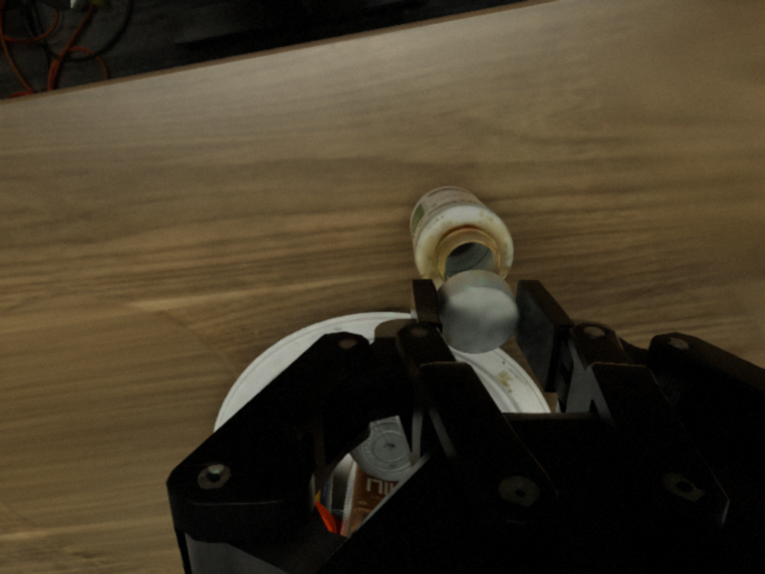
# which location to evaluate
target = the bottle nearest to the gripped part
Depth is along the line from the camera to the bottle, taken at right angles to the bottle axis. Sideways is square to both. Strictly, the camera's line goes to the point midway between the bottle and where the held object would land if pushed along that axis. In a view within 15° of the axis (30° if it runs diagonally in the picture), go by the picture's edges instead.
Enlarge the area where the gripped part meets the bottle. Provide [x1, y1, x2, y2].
[360, 190, 550, 380]
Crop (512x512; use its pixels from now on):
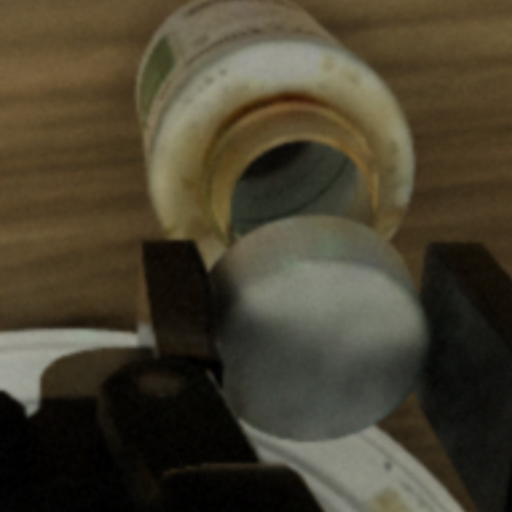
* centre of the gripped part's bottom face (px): (303, 308)
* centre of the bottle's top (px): (300, 209)
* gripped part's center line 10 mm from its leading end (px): (318, 351)
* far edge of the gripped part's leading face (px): (343, 387)
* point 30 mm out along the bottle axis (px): (336, 276)
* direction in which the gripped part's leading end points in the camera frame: [-0.02, -0.48, 0.87]
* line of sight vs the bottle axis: 17.8°
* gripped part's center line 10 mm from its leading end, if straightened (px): (315, 336)
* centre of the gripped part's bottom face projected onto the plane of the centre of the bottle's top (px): (280, 255)
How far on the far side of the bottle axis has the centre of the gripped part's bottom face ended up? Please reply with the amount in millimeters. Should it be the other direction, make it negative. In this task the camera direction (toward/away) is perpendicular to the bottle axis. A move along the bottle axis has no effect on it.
5.0
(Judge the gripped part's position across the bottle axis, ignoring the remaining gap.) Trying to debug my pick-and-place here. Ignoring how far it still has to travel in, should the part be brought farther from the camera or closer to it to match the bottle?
Closer
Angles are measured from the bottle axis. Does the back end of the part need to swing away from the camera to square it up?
No
